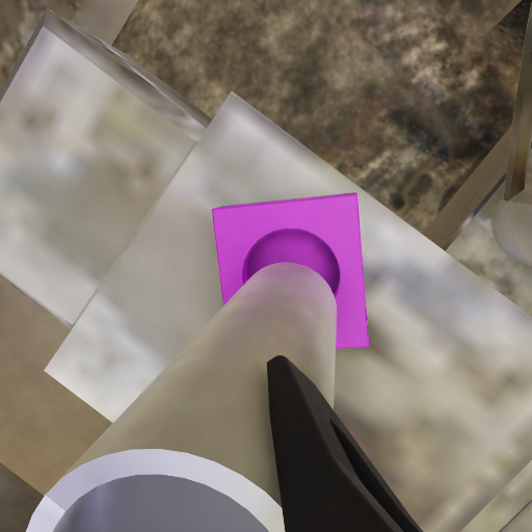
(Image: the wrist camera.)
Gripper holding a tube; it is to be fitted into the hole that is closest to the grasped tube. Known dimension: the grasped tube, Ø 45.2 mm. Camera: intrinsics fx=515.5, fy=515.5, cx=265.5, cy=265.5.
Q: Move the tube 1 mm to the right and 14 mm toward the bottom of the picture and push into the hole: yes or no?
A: No. That move goes the wrong way. Shift the tube 1 mm to the right and 14 mm toward the top of the picture. Then push it straight in.

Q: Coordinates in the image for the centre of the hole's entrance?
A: (290, 277)

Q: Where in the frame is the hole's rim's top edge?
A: (290, 228)

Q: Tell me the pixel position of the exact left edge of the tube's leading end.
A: (238, 309)

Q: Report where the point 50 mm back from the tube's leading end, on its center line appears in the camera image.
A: (272, 345)

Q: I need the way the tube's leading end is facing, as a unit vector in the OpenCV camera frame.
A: [0.14, -0.16, 0.98]

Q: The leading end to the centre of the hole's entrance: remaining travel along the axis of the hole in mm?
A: Hard to tell from nearly end-on: roughly 0 to 21 mm. A side view would settle it.

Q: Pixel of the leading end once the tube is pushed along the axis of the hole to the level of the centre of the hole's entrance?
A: (288, 306)

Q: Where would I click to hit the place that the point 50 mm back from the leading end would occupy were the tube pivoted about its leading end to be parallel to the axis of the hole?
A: (273, 346)
